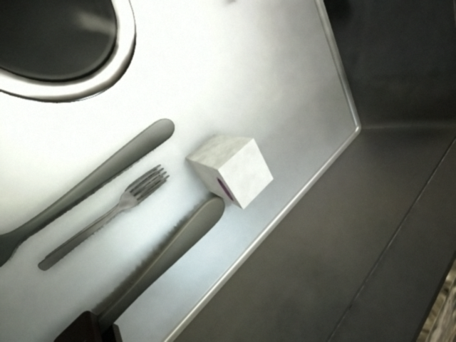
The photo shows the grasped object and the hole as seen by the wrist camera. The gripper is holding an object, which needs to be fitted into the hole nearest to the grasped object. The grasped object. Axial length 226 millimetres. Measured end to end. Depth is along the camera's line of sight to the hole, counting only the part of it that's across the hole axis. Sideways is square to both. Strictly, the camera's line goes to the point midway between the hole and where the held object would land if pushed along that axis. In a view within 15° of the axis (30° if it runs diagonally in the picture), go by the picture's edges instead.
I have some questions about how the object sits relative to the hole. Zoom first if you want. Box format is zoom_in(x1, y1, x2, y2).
zoom_in(110, 150, 250, 290)
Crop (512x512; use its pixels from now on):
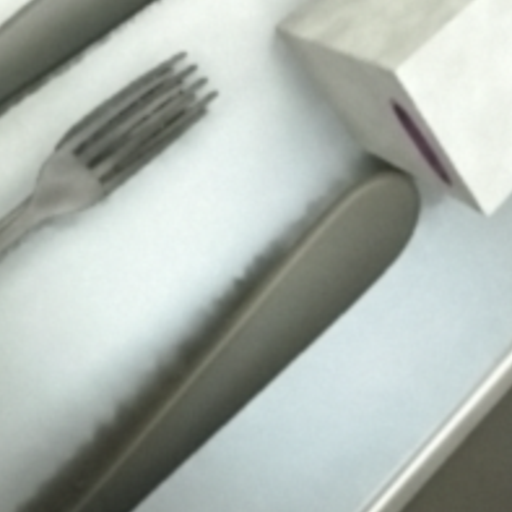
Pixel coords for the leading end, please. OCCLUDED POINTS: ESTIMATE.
[413, 182]
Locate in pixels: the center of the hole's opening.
[421, 143]
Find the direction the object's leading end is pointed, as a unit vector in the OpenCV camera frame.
[0.69, -0.65, 0.31]
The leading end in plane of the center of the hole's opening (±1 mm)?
no
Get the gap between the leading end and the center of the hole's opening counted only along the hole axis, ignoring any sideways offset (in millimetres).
6.6
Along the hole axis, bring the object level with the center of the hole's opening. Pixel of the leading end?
[436, 159]
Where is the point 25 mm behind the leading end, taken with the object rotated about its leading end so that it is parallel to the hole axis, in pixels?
[319, 273]
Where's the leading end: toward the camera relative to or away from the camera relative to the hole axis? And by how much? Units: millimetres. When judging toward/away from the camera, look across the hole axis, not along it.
0.4 mm toward
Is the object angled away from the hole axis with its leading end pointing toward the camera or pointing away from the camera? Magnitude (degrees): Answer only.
1° toward
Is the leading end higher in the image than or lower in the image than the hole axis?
lower
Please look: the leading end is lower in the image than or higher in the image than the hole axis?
lower
